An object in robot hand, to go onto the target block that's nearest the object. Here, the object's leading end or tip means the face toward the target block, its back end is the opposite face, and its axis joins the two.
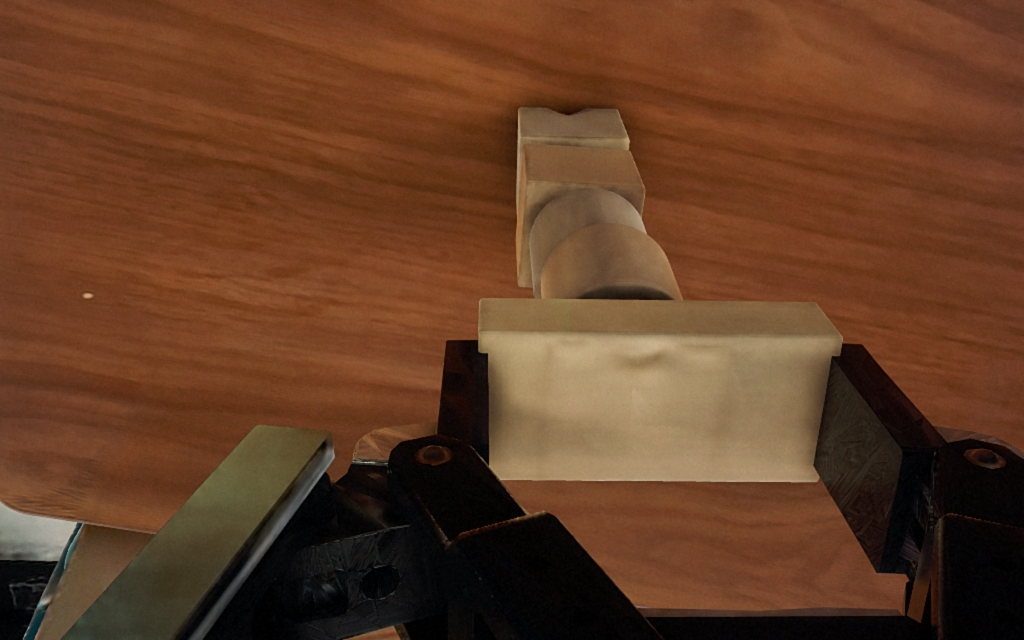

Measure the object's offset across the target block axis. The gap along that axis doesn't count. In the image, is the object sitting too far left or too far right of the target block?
Right
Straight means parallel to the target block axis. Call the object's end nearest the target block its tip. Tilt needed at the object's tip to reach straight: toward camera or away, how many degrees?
Toward, 4°
